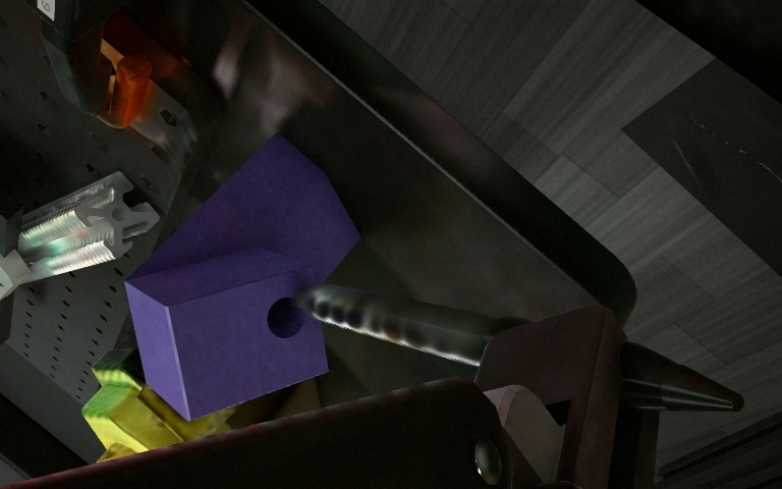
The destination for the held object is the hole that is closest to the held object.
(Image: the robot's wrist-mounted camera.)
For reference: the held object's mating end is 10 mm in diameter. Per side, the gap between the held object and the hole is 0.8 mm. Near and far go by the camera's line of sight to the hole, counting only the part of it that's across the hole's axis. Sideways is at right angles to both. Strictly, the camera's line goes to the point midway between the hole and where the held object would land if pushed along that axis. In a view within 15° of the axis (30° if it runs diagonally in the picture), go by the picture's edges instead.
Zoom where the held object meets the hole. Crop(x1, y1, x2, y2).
crop(220, 230, 360, 370)
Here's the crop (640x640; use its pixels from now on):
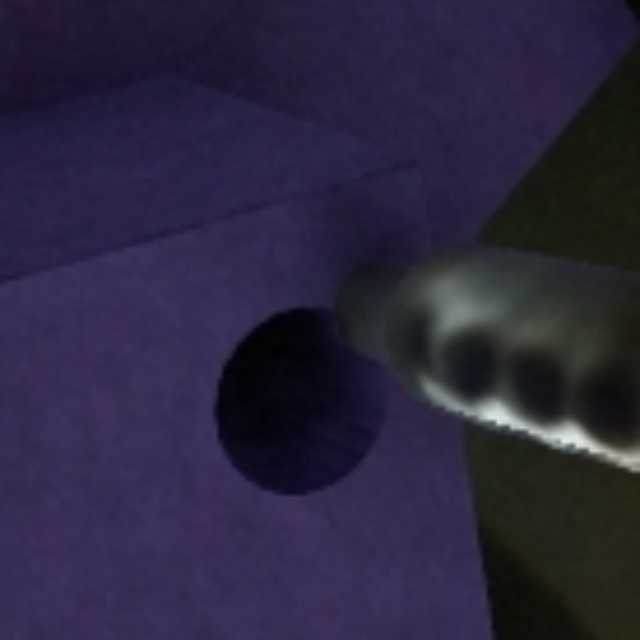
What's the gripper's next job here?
Swing the held object's tail end 3.3 degrees toward the bottom of the picture and 6.6 degrees away from the viewer, pivoting on its leading end. Move the held object 6.9 mm toward the bottom of the picture and 1.3 mm toward the viewer. Then slide it straight in.
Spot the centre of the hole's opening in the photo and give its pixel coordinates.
(302, 401)
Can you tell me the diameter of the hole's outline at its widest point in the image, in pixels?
195 px
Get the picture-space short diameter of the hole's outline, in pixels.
168 px
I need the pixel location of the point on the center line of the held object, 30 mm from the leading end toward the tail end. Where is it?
(592, 361)
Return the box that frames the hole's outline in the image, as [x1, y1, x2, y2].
[214, 306, 388, 495]
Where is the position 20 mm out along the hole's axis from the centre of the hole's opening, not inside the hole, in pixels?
(457, 475)
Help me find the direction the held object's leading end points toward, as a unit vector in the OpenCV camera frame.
[-0.47, -0.04, 0.88]
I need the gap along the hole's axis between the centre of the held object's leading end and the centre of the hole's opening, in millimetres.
1.6 mm
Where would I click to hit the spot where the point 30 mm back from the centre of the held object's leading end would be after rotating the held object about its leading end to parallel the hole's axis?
(630, 413)
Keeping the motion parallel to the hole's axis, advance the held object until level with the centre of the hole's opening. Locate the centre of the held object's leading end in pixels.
(367, 303)
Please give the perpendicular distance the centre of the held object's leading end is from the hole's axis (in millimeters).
7.0 mm
